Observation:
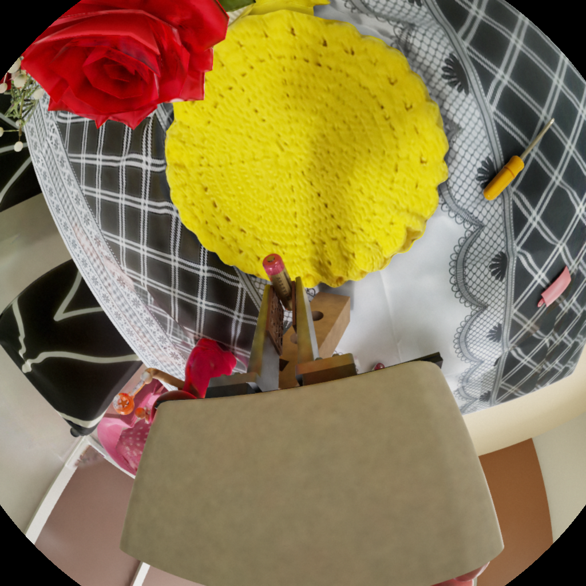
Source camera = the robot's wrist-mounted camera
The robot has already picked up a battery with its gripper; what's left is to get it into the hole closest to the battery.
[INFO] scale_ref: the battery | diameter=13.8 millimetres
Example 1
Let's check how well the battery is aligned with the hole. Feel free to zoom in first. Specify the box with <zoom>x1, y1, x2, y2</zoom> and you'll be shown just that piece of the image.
<zoom>260, 250, 390, 380</zoom>
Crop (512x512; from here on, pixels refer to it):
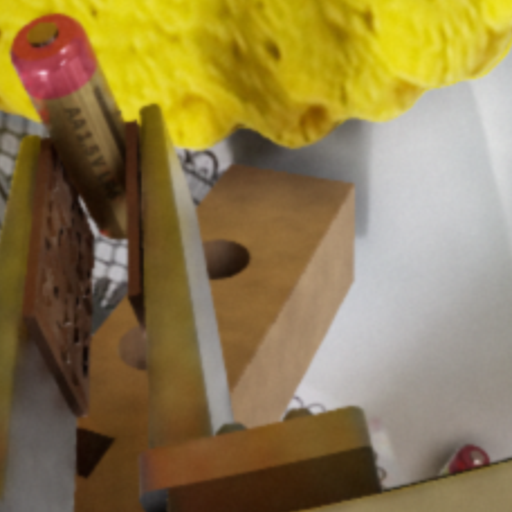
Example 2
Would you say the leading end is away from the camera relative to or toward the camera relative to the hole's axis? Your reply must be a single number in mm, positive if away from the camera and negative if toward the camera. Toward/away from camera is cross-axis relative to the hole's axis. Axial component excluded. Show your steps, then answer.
Leading end at (128, 214), hole at (154, 345)
Gap along the axis ≈ 35.6 mm
Pushed straight in, it lands at (147, 348)
Its miss has a component of 1.8 px toward the camera
Scale that way ≈ 2.91 px/mm
Offset = 1.8 / 2.91 = 0.6 mm
Answer: -0.6
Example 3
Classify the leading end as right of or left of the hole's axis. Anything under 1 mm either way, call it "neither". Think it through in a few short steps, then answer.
Leading end at (128, 214), hole at (154, 345)
Gap along the axis ≈ 35.6 mm
Pushed straight in, it lands at (147, 348)
Its miss has a component of 7.2 px left
Scale that way ≈ 4.49 px/mm
Offset = 7.2 / 4.49 = 1.6 mm
Answer: left
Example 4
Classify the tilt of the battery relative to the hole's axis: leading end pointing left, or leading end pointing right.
right
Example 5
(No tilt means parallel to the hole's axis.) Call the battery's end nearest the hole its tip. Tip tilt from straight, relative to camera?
17° away from the camera.
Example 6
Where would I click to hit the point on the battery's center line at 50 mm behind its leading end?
(42, 32)
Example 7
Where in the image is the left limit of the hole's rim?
(117, 350)
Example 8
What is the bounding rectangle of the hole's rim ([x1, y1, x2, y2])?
[117, 321, 191, 370]
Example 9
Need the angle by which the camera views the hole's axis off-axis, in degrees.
50 deg
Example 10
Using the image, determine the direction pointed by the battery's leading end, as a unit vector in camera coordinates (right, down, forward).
[0.29, 0.64, 0.71]
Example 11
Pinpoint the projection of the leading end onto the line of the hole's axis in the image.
(135, 212)
